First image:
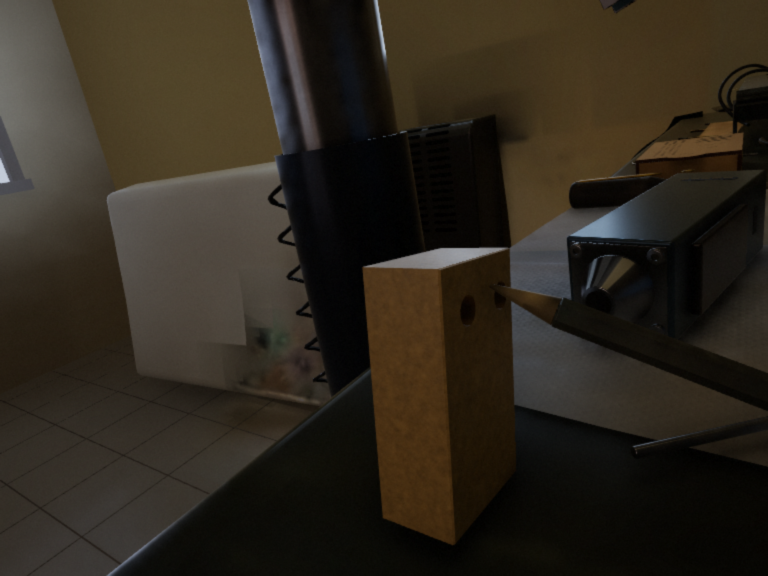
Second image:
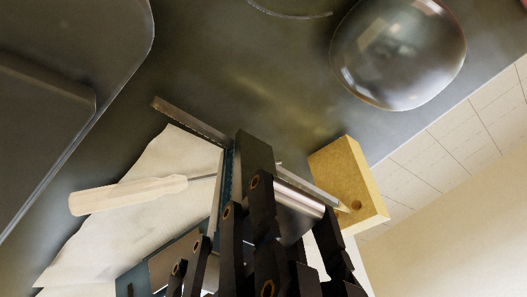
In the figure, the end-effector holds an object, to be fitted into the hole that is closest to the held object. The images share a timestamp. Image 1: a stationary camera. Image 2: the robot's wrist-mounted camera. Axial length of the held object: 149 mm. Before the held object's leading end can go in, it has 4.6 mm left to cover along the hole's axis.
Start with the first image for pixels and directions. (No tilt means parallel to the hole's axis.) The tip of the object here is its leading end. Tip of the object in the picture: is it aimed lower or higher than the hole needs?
higher
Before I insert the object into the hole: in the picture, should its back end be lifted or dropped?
Lifted
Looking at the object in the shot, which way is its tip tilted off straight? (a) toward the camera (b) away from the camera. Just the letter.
a
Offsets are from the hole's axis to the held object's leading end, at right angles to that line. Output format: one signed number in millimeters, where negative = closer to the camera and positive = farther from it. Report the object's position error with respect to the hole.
1.5
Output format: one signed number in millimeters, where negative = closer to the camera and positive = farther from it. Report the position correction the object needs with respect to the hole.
-1.5
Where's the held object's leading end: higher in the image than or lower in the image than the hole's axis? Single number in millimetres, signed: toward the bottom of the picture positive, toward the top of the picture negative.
-6.3
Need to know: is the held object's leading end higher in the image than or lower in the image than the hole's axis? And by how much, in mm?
higher, 6.3 mm
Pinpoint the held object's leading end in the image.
x=489, y=285
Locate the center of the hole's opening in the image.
x=468, y=310
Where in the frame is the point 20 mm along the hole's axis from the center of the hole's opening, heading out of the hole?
x=551, y=317
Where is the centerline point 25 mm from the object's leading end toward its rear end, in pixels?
x=595, y=326
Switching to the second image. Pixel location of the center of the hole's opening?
x=356, y=205
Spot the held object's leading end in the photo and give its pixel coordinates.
x=352, y=213
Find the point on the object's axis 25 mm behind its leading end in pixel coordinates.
x=325, y=198
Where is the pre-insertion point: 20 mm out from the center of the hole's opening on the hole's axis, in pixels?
x=342, y=199
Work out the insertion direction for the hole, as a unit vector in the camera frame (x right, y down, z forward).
[0.66, 0.30, 0.69]
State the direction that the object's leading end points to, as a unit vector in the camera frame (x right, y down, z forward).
[0.82, 0.47, 0.33]
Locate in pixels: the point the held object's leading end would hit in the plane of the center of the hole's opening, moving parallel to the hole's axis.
x=355, y=214
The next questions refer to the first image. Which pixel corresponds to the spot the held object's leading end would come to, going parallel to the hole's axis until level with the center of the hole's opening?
x=472, y=284
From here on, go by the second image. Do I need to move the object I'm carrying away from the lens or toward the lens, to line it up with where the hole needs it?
I need to move it away from the lens.
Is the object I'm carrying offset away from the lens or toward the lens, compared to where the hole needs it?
It's offset toward the lens.
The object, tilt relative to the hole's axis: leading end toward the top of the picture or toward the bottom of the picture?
down
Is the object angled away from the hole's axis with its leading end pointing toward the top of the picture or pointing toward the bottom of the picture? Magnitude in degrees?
down, 8°
